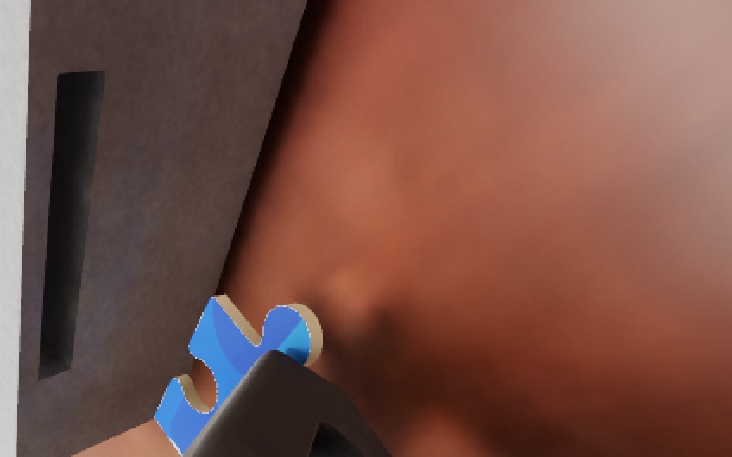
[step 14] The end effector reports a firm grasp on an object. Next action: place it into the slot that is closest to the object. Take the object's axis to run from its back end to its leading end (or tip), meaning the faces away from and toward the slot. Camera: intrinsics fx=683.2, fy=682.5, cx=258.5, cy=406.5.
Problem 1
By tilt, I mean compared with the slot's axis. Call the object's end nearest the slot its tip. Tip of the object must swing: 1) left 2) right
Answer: 1
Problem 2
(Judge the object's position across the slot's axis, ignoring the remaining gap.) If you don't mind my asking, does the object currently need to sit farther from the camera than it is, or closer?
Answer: closer
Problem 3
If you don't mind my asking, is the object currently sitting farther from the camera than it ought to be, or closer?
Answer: farther
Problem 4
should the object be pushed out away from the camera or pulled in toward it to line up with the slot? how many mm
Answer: pulled in toward the camera, 21 mm
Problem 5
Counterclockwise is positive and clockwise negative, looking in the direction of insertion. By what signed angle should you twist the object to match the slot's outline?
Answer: +7.4°
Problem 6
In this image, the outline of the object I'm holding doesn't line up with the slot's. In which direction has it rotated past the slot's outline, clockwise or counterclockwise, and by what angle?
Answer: Clockwise, 7.4°.
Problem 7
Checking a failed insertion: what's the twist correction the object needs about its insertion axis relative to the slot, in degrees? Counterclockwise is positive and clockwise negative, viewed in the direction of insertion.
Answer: 7.4°
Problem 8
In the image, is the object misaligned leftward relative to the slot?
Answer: No
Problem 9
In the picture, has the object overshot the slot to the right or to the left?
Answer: It has overshot to the right.
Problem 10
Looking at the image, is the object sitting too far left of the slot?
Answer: No
